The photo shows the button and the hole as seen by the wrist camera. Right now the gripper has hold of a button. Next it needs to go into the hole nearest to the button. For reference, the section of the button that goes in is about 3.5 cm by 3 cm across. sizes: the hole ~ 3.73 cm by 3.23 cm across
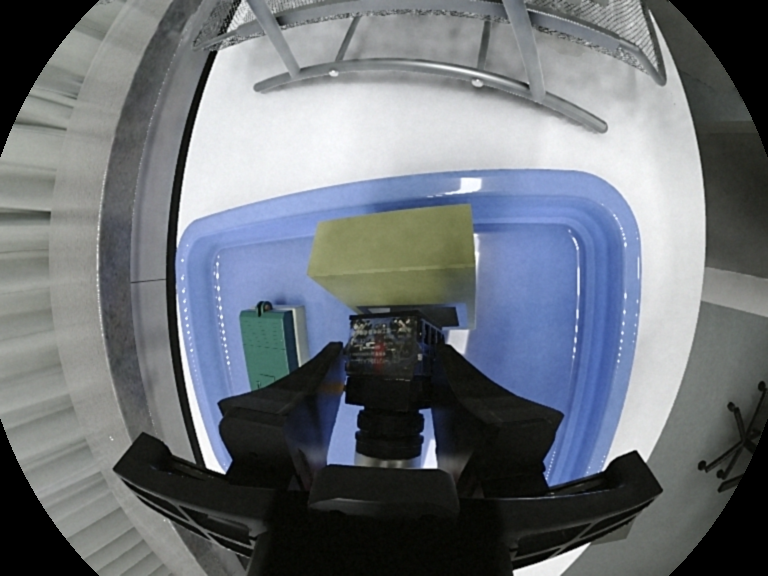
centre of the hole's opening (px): (417, 318)
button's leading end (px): (397, 321)
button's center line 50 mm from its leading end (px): (389, 431)
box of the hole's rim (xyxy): [367, 306, 459, 327]
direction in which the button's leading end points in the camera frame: [0.07, -0.94, 0.35]
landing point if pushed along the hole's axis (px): (397, 317)
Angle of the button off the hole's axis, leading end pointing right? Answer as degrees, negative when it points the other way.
0
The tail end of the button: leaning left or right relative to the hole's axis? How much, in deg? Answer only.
0 degrees
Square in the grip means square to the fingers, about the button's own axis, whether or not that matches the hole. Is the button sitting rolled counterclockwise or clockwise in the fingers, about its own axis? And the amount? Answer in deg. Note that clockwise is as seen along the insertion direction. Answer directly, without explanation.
counterclockwise, 28 degrees
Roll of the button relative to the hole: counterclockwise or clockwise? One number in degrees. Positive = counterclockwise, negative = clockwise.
12
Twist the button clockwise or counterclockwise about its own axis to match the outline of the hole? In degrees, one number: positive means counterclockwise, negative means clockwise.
-12
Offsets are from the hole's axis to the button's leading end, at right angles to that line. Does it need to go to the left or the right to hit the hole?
right
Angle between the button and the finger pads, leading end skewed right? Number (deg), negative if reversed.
2
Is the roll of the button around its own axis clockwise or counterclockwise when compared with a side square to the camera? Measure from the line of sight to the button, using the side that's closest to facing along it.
counterclockwise
